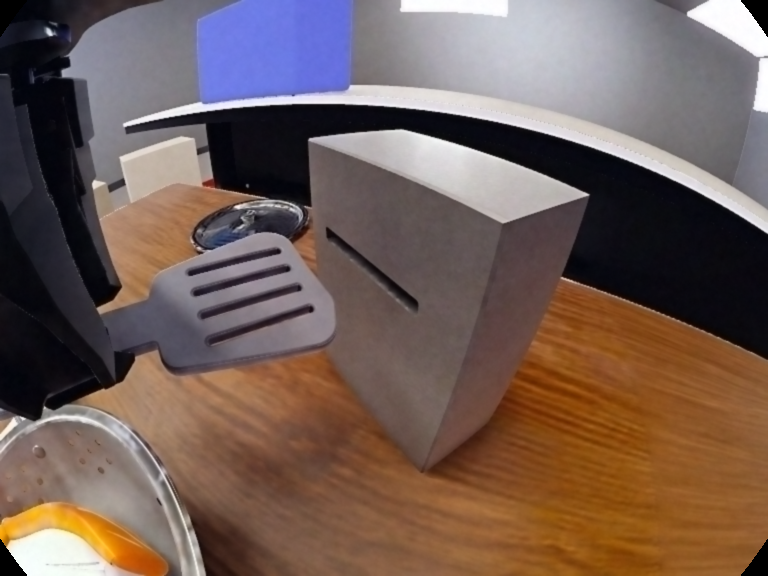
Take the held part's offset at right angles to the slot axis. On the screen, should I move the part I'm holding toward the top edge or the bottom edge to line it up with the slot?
bottom
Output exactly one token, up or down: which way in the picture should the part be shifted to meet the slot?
down
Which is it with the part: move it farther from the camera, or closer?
Move it closer to the camera, 6 mm.
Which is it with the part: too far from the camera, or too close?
Too far from the camera, 6 mm.
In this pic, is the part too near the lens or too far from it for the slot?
Too far
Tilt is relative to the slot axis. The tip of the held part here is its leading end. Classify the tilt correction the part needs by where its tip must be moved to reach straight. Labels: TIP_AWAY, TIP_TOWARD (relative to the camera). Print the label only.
TIP_TOWARD
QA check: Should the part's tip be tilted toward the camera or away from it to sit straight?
The tip should be tilted 4° toward the camera.
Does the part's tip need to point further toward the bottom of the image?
No
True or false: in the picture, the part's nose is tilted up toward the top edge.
False
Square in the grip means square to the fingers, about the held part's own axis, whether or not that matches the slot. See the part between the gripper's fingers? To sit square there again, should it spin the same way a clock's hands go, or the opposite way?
It should spin the opposite way to a clock's hands, by 9°.
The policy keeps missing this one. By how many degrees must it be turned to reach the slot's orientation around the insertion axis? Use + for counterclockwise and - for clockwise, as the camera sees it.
13°
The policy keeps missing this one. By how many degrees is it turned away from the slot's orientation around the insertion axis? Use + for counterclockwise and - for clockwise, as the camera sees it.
-13°
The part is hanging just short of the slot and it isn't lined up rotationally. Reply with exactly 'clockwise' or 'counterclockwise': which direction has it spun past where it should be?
clockwise
